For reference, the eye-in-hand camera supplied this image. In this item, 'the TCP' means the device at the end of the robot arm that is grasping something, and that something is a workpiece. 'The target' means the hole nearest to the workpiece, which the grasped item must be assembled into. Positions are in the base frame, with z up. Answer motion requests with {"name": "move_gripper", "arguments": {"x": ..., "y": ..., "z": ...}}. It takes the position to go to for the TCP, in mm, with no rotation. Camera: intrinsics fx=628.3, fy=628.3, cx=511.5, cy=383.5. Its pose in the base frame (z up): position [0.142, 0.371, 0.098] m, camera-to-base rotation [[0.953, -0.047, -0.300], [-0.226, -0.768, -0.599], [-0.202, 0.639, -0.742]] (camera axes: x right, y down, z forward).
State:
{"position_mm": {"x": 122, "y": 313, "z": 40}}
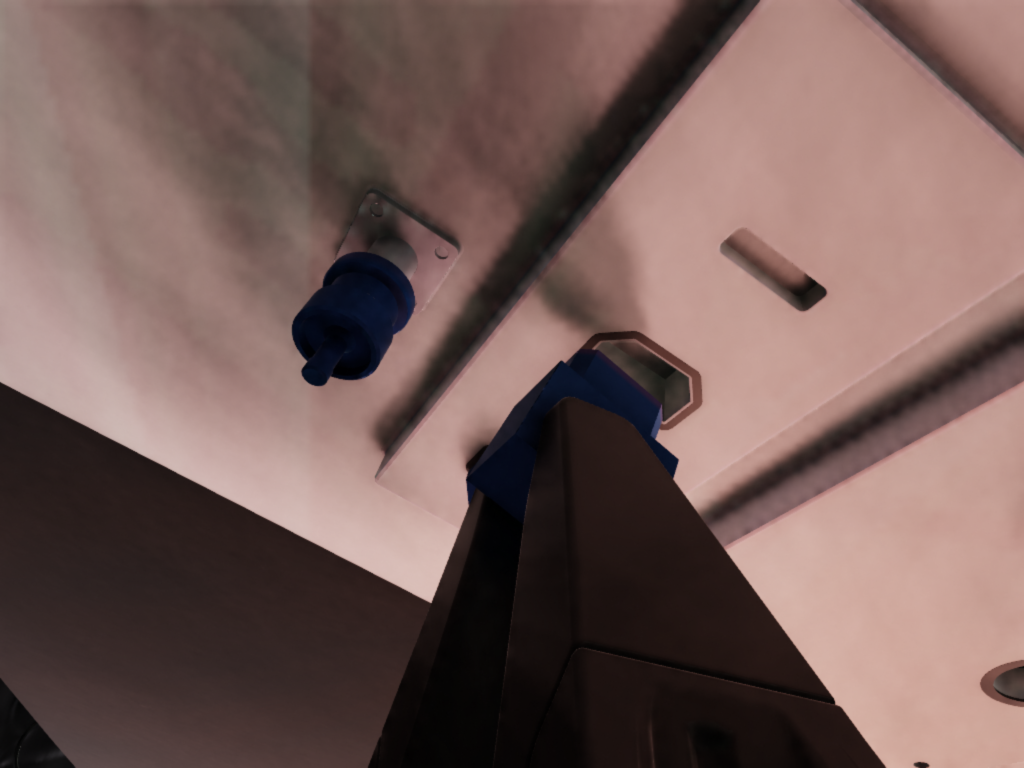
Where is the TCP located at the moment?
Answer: {"x": 122, "y": 313, "z": 40}

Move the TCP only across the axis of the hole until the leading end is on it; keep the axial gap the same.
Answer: {"name": "move_gripper", "arguments": {"x": 125, "y": 308, "z": 40}}
